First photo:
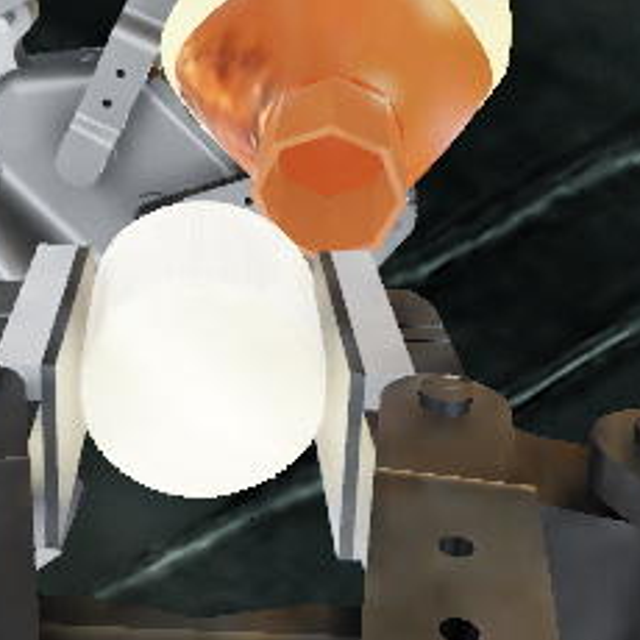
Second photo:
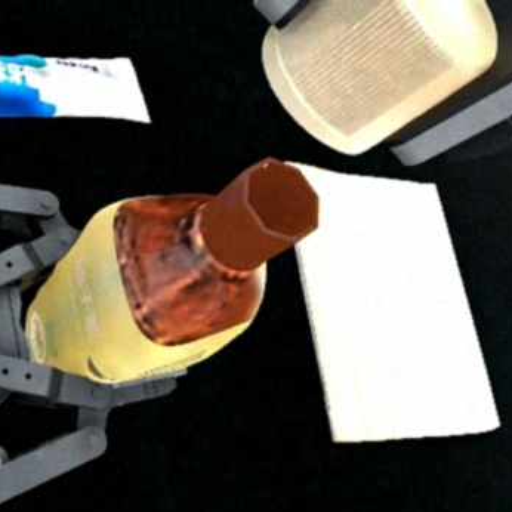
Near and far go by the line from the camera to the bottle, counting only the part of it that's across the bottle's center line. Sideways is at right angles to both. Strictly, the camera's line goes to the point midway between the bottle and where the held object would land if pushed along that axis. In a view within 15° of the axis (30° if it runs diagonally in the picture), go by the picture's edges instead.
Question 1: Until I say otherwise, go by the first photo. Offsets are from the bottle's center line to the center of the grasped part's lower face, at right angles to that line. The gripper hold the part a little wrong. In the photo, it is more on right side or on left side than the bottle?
Left side
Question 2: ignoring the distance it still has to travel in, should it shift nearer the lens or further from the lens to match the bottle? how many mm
nearer the lens, 3.4 mm
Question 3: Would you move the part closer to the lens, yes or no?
Yes
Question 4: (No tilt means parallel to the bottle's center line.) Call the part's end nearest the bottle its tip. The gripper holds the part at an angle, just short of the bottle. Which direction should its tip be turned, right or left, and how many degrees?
Right, 5.8 degrees
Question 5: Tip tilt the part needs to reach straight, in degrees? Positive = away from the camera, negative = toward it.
-6.5°
